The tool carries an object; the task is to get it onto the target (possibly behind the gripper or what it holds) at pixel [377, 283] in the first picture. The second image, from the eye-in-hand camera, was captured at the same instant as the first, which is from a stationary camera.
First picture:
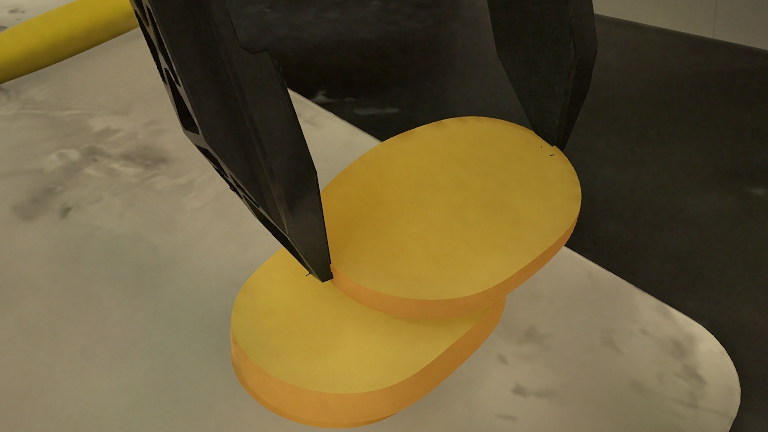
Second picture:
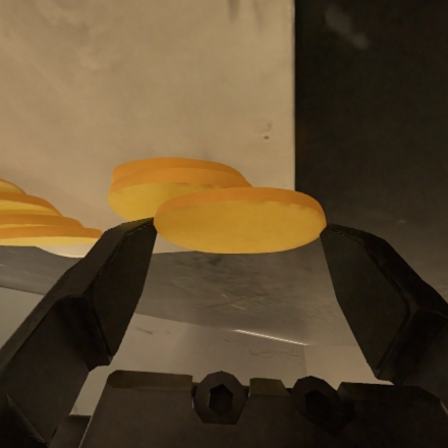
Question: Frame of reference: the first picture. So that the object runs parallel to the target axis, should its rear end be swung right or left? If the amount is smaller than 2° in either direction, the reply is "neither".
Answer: neither
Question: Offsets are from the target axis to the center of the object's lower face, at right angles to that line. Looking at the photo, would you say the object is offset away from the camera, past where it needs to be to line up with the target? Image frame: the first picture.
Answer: Yes
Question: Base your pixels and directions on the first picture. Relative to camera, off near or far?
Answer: Far
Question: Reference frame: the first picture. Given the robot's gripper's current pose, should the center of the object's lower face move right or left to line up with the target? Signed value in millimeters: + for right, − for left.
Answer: -16
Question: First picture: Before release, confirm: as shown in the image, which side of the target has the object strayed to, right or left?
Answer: Right
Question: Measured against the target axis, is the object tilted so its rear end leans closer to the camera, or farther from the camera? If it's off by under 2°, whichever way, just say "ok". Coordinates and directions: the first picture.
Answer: ok
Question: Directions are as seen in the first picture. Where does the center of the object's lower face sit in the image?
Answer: [449, 214]
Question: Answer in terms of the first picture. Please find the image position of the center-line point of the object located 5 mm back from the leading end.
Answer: [452, 200]
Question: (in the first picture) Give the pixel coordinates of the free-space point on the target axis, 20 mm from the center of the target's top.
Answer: [378, 228]
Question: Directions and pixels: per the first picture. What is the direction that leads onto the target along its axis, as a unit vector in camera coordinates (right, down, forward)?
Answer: [-0.02, 0.67, 0.74]
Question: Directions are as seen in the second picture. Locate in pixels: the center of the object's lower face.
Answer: [237, 221]
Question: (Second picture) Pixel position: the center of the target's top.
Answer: [184, 213]
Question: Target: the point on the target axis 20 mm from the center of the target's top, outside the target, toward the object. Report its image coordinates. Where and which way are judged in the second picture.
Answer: [179, 253]
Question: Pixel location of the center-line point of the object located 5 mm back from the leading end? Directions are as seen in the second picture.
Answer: [238, 231]
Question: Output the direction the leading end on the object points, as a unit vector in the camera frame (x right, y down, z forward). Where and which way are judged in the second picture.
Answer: [0.03, -0.84, 0.54]
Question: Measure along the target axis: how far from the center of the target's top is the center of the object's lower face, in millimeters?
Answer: 5 mm
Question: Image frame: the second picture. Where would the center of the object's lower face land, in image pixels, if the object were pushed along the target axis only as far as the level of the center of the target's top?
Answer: [237, 210]
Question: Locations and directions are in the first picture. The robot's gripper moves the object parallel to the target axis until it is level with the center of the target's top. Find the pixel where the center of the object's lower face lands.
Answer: [447, 228]
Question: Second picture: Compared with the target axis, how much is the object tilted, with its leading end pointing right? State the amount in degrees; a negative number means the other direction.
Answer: -1
